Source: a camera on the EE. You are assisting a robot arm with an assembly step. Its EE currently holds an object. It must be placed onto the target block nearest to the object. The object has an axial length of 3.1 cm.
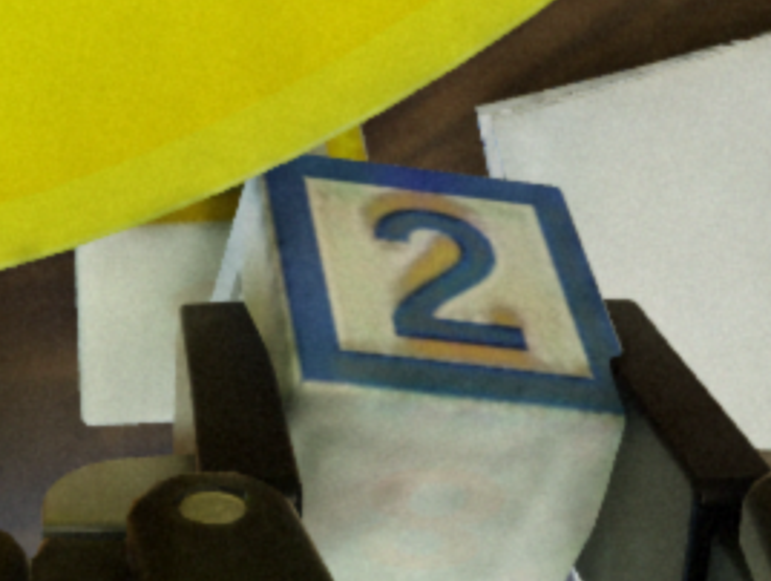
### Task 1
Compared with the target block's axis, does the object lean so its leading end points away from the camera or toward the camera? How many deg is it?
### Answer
away, 2.9 deg
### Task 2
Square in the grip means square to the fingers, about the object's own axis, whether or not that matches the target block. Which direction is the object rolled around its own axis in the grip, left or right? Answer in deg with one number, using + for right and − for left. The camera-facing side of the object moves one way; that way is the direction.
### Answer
9.1
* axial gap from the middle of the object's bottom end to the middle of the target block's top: 2 mm
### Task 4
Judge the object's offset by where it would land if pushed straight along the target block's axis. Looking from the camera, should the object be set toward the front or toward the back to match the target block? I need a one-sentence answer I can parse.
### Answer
It should be set toward the back.
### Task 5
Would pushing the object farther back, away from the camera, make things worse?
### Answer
No
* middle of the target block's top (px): (224, 328)
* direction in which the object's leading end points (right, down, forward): [-0.03, -0.65, 0.76]
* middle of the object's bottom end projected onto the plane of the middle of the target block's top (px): (364, 264)
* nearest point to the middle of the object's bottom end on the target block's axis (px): (226, 345)
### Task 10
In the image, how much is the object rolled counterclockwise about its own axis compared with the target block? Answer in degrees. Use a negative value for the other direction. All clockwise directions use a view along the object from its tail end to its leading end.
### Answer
-11.2
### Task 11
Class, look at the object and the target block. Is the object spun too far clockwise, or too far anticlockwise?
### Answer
clockwise
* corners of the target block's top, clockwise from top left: (73, 228), (383, 213), (359, 417), (81, 431)
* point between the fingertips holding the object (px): (394, 396)
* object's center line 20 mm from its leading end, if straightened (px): (402, 440)
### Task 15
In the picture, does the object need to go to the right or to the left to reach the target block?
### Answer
It needs to go to the left.
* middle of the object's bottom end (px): (368, 281)
